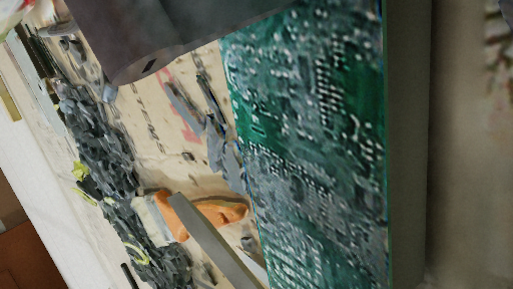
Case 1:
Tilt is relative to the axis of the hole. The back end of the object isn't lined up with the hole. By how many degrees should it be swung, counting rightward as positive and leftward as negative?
-9°
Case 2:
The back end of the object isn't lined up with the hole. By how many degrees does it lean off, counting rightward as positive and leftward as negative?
+9°
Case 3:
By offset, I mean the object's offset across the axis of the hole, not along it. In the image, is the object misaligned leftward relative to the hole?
Yes
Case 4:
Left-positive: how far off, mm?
9 mm
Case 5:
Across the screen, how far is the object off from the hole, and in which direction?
9 mm to the left
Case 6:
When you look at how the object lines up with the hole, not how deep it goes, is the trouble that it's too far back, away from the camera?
No
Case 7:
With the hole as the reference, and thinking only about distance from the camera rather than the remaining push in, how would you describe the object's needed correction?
Further from the camera
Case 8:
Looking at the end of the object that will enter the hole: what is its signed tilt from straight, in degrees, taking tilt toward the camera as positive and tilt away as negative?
8°
